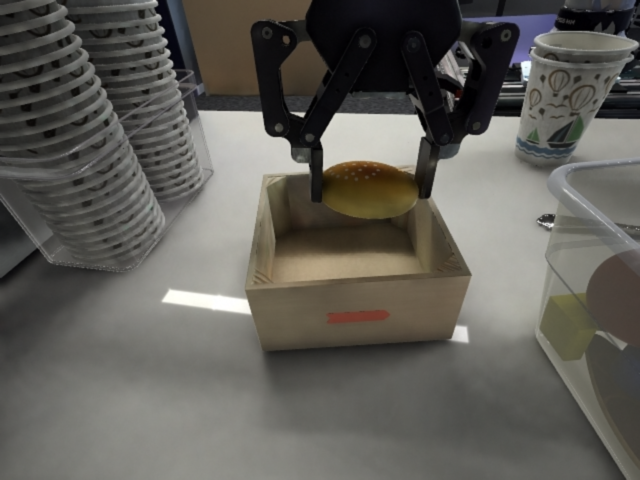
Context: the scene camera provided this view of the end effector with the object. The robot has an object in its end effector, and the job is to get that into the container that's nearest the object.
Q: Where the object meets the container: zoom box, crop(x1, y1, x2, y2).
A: crop(190, 0, 580, 390)
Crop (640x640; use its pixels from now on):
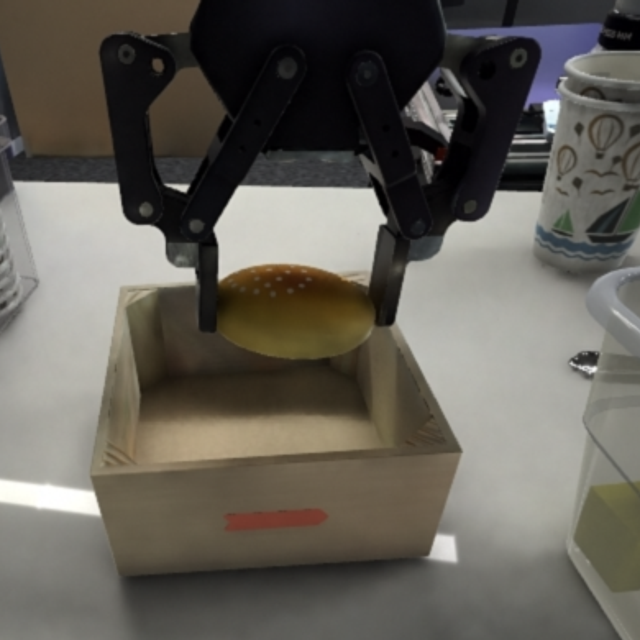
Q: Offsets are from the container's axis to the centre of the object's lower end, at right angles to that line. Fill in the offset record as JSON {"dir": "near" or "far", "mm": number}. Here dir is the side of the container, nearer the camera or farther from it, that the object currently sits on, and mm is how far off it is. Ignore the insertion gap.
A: {"dir": "far", "mm": 5.4}
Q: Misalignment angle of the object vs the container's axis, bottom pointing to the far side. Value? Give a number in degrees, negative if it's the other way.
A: -6
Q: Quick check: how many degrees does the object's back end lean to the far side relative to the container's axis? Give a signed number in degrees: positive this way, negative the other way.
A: 6
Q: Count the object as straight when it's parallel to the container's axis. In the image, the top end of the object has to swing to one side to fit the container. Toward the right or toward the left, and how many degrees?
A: Toward the left, 4°
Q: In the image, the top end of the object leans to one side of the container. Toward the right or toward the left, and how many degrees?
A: Toward the right, 4°
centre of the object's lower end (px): [289, 319]
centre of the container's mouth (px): [256, 352]
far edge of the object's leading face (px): [288, 286]
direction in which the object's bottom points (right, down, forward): [-0.03, 0.82, 0.58]
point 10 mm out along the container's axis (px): [256, 334]
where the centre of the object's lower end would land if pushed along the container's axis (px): [288, 345]
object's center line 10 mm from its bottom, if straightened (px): [290, 299]
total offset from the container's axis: 15.1 mm
